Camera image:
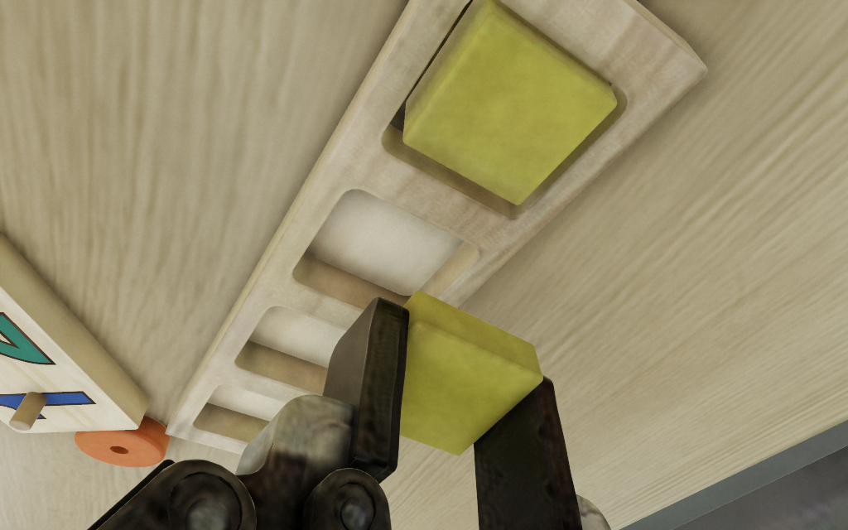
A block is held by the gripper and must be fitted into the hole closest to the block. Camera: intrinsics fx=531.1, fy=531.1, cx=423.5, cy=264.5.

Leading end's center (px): (438, 360)
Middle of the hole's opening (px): (383, 265)
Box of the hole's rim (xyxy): [286, 183, 485, 328]
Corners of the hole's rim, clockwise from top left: (349, 183), (485, 251), (408, 328), (286, 278)
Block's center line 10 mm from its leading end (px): (440, 395)
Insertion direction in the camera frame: [0.02, -0.71, 0.71]
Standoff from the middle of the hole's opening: 30.5 mm
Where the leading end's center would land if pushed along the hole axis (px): (438, 265)
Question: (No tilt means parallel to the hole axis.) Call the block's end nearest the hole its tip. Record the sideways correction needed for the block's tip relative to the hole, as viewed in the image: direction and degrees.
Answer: Right, 2.6°
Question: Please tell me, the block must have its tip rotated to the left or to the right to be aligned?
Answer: To the right.
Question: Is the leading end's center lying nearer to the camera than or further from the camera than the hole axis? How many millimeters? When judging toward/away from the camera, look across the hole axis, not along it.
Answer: Nearer, 1.3 mm
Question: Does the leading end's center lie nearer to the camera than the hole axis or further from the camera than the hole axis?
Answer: Nearer
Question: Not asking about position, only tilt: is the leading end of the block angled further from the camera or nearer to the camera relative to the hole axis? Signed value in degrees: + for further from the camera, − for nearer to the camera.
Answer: 8.9
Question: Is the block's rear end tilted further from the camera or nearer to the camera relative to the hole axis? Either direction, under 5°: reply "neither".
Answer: Nearer
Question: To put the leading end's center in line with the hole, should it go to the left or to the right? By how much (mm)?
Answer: Left, 14.8 mm
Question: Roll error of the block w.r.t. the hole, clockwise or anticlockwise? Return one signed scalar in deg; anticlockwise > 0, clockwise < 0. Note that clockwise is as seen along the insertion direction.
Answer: -0.3
